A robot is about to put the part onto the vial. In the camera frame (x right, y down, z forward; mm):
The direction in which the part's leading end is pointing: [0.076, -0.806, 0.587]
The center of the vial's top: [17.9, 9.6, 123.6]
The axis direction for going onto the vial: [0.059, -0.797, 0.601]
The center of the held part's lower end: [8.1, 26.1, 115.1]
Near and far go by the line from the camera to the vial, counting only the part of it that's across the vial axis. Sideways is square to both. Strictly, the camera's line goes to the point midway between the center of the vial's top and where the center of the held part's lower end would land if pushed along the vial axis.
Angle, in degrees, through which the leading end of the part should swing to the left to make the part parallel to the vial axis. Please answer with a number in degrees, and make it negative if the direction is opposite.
1
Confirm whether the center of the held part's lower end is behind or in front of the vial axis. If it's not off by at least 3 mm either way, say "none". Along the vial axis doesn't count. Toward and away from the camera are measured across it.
none
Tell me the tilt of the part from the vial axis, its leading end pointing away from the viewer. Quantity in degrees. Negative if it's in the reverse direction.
-1
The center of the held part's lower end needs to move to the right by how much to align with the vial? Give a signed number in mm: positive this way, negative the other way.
9
